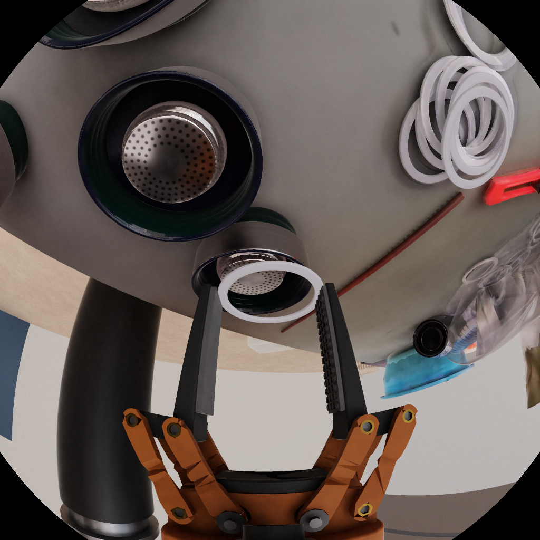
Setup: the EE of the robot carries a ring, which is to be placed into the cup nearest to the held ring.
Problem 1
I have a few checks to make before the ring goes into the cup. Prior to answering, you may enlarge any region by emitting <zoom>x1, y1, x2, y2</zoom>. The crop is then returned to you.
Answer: <zoom>150, 140, 420, 410</zoom>
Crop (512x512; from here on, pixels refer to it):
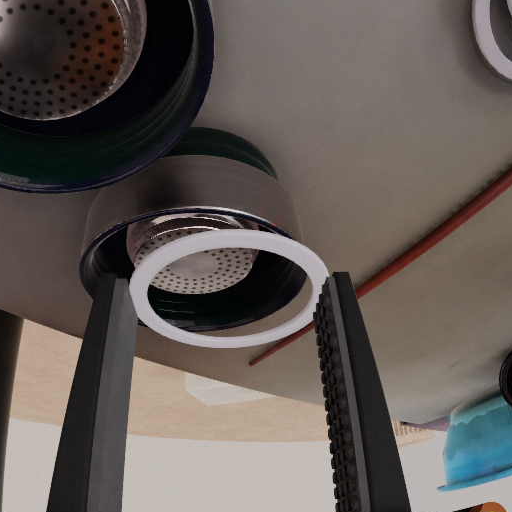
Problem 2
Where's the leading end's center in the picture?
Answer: x=230, y=296
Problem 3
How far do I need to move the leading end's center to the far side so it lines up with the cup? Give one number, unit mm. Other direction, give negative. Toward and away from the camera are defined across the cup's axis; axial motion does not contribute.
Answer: -0.4
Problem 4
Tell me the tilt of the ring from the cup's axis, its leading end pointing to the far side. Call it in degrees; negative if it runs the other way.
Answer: 5
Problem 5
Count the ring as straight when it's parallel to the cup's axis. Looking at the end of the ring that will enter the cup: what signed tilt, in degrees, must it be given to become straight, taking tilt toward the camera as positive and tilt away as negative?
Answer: 5°
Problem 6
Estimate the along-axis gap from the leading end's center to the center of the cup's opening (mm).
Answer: 4.2 mm
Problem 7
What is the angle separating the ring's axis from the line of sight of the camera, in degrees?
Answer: 56°
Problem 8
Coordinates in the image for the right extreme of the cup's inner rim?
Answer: x=301, y=279
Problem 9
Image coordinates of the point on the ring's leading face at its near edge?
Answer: x=231, y=227
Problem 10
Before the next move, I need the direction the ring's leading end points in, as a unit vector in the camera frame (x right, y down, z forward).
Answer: [-0.03, -0.76, 0.65]
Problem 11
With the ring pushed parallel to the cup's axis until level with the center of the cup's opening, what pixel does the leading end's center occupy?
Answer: x=229, y=284
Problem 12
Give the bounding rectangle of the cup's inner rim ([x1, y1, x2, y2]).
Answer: [85, 215, 302, 330]
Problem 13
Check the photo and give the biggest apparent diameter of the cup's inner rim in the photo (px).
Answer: 217 px
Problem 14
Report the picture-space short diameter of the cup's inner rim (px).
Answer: 115 px
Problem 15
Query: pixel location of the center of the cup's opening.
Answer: x=193, y=285
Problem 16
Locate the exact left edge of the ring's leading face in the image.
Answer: x=130, y=298
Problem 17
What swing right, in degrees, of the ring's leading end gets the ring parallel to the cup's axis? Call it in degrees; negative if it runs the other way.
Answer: -1
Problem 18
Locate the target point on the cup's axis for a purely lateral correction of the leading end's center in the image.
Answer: x=193, y=297
